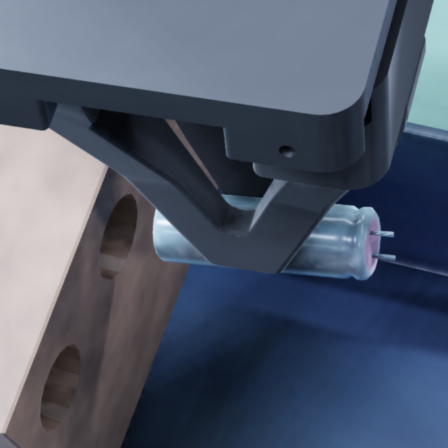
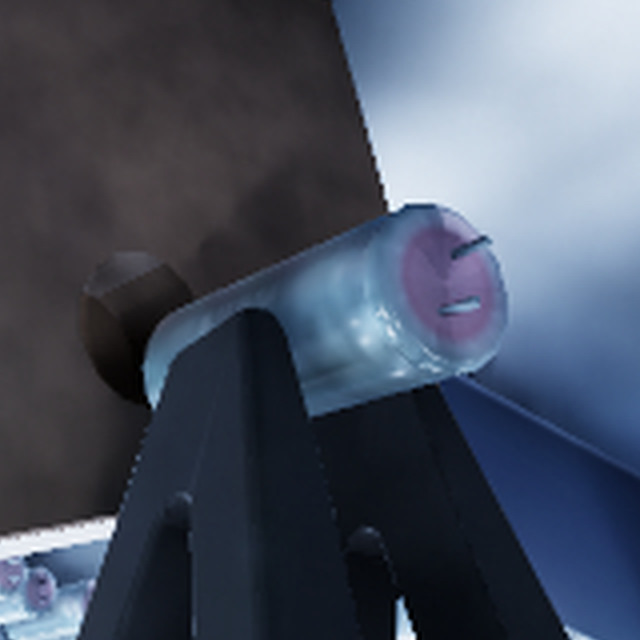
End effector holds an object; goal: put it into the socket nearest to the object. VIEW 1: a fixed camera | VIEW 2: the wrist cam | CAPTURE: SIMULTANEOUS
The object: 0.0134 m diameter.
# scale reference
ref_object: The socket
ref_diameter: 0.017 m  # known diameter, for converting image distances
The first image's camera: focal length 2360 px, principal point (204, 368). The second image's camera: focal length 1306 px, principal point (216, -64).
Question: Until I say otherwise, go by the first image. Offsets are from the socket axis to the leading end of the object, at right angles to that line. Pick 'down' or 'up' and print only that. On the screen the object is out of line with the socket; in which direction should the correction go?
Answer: down

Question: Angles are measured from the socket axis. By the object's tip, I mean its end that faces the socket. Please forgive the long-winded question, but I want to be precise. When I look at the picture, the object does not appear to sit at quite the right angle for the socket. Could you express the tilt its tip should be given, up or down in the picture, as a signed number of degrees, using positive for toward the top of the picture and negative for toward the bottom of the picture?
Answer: +10°

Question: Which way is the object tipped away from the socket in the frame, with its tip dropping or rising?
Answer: dropping

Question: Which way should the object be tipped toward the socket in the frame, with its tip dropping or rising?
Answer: rising

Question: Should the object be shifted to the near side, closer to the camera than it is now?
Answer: No

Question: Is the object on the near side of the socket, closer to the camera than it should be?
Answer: Yes

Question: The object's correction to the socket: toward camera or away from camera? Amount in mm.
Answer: Away from camera, 6.7 mm.
